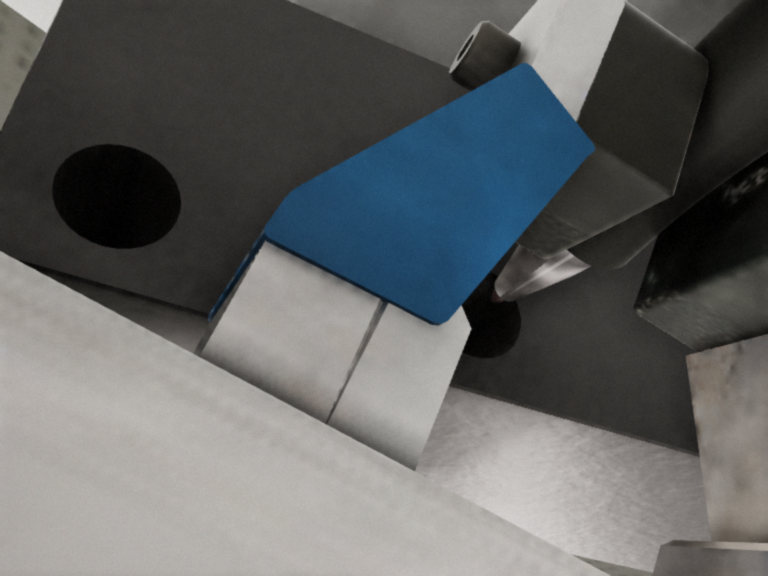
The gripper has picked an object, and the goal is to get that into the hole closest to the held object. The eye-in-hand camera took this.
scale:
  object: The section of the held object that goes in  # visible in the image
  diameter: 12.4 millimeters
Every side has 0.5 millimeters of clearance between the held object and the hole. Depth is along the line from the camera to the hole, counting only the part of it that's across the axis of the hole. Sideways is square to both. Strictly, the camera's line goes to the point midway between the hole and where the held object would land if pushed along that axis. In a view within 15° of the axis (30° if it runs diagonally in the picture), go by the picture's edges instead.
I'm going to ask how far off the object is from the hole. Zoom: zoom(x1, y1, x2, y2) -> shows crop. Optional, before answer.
zoom(390, 190, 630, 430)
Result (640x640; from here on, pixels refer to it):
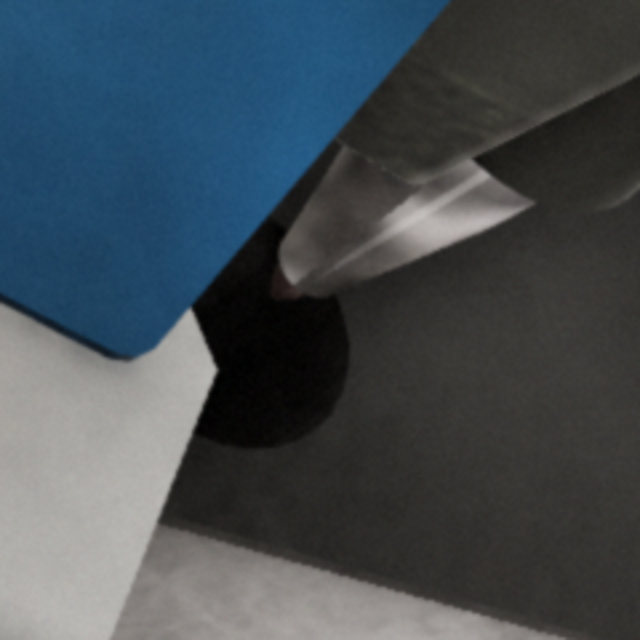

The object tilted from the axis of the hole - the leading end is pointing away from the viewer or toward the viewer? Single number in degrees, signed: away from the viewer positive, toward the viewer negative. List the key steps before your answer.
Leading end at [274, 294]
10 mm back along its center line: [397, 191]
If it were straight, that would be at [390, 196]
The difference has a component of 9.1 px away from the viewer
At about 15.99 px/mm, that's 9.1 / 15.99 = 0.6 mm
Its tail end leans asin(0.6 / 10) = 3° that way, so its leading end points toward the viewer
Answer: -3
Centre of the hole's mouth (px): [226, 316]
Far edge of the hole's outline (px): [306, 248]
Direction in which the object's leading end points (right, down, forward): [-0.44, 0.47, 0.77]
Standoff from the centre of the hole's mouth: 0.3 mm
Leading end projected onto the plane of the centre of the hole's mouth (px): [271, 297]
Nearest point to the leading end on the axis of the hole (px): [229, 313]
